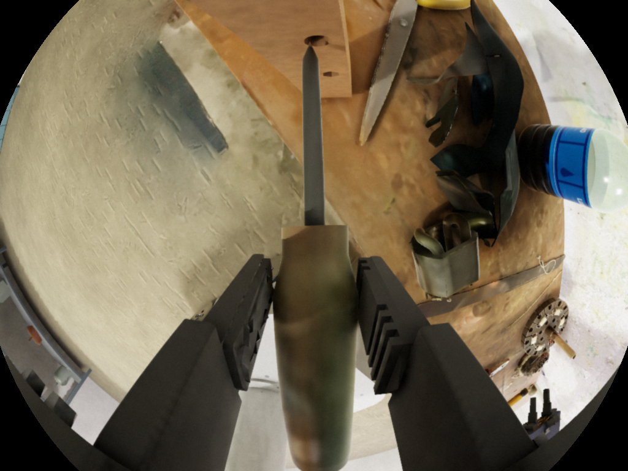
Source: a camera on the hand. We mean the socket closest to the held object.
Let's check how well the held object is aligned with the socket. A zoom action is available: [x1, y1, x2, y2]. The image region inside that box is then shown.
[250, 0, 350, 100]
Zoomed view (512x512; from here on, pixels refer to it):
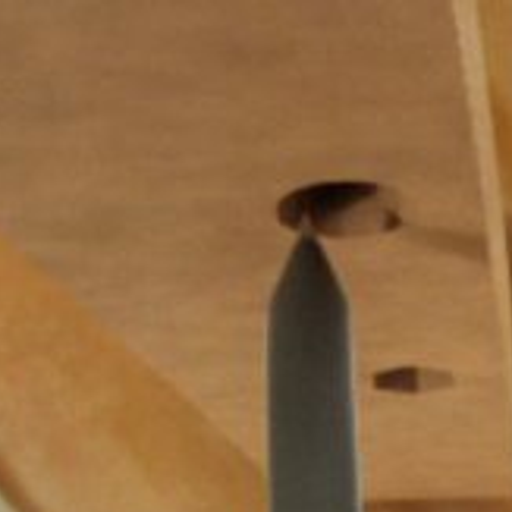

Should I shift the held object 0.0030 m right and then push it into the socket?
No. Tilt the held object's back end 21° farther from the camera, pivoting on its leading end. Then make that move, and guide it straight in.
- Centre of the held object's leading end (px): [305, 210]
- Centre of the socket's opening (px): [345, 210]
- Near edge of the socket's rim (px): [345, 180]
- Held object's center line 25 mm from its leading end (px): [313, 450]
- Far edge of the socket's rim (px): [344, 238]
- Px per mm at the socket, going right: 13.4
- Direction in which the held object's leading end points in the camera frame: [-0.03, -1.00, 0.00]

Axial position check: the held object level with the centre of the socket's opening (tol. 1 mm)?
Yes
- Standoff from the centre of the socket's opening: 0.0002 m
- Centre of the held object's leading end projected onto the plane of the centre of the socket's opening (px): [305, 209]
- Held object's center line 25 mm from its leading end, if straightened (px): [311, 503]
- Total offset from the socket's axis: 0.0030 m
